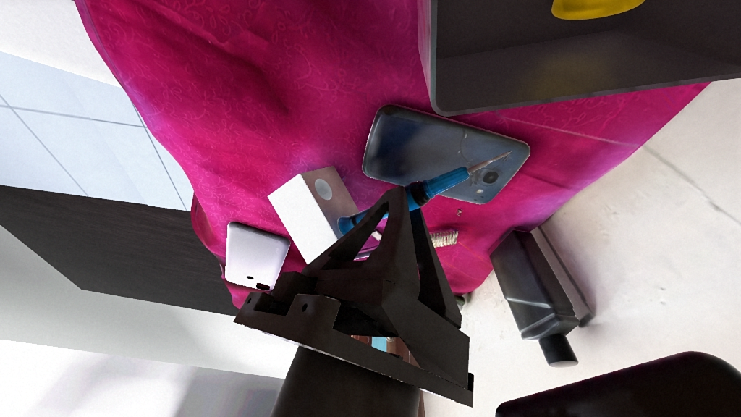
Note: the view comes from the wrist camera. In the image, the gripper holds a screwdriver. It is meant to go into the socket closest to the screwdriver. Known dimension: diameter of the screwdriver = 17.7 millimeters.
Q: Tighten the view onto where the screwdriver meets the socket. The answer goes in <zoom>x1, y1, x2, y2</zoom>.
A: <zoom>280, 170, 380, 270</zoom>
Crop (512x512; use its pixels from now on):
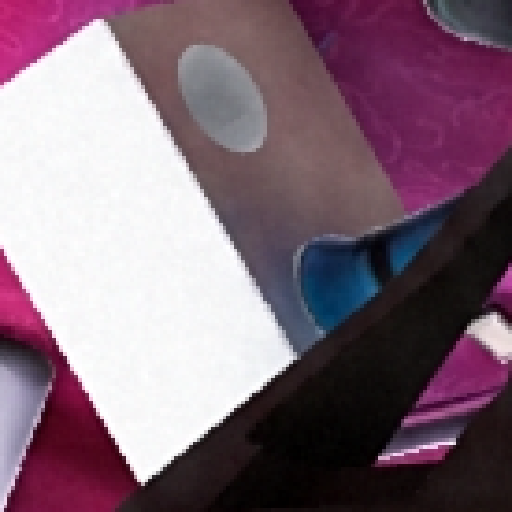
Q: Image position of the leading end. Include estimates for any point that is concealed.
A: (335, 292)
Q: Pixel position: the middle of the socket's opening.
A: (334, 292)
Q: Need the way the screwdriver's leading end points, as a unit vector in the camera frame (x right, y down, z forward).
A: [-0.79, 0.37, 0.49]
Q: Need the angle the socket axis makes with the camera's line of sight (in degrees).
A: 55
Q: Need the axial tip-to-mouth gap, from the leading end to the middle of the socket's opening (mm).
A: 1
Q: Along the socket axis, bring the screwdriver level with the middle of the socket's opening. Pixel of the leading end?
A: (329, 295)
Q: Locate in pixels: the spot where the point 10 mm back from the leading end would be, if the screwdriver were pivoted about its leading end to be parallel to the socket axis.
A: (385, 268)
